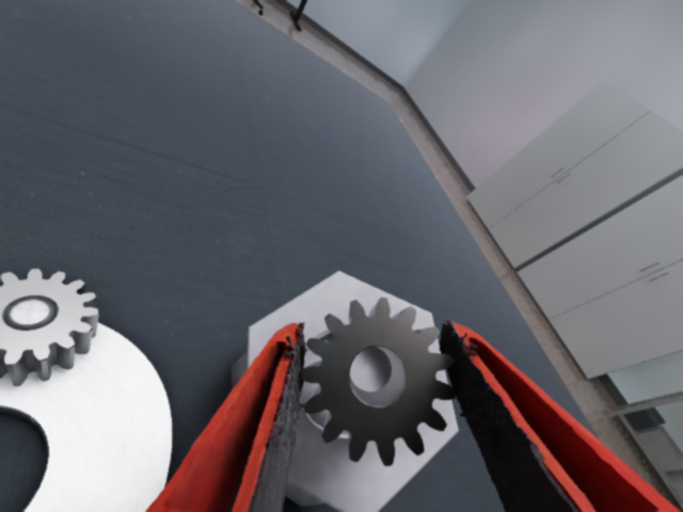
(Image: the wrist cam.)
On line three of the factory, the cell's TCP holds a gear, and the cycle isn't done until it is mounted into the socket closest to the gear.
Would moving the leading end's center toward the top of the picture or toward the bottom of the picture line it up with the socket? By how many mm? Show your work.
Leading end at (370, 368), socket at (349, 377)
Gap along the axis ≈ 25.1 mm
Pushed straight in, it lands at (359, 373)
Its miss has a component of 4.0 px toward the top of the picture
Scale that way ≈ 2.53 px/mm
Offset = 4.0 / 2.53 = 1.6 mm
Answer: Down, 1.6 mm

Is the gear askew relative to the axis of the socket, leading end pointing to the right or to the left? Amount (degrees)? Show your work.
Leading end at (370, 368)
20 mm back along its center line: (375, 373)
If it were straight, that would be at (382, 362)
The difference has a component of 7.3 px to the left
At about 3.41 px/mm, that's 7.3 / 3.41 = 2.1 mm
Its rear end leans asin(2.1 / 20) = 6° that way, so its leading end points to the right
Answer: Right, 6°

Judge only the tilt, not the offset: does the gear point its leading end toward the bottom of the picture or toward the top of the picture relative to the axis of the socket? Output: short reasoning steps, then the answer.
Leading end at (370, 368)
20 mm back along its center line: (375, 373)
If it were straight, that would be at (382, 362)
The difference has a component of 11.4 px toward the bottom of the picture
At about 3.69 px/mm, that's 11.4 / 3.69 = 3.1 mm
Its rear end leans asin(3.1 / 20) = 9° that way, so its leading end points toward the top of the picture
Answer: Up
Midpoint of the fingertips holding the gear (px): (371, 348)
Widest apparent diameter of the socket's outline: 115 px
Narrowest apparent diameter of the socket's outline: 105 px
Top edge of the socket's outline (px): (349, 323)
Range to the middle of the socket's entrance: 13.6 cm
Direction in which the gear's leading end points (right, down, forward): [0.01, 0.28, 0.96]
